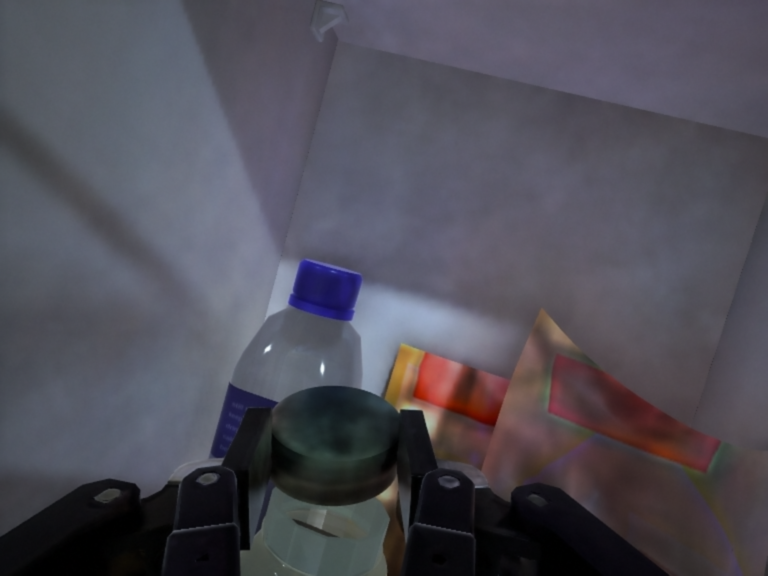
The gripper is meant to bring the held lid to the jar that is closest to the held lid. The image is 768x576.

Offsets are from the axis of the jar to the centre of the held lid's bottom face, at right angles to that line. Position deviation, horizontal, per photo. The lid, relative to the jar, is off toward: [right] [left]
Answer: Left

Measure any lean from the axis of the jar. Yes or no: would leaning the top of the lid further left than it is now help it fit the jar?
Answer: no

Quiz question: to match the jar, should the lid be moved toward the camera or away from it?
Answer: Toward it

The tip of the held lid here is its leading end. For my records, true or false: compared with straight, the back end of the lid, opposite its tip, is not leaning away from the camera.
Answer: True

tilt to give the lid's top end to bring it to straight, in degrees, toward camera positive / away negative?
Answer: -13°

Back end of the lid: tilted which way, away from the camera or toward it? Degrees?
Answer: Toward the camera, 13°
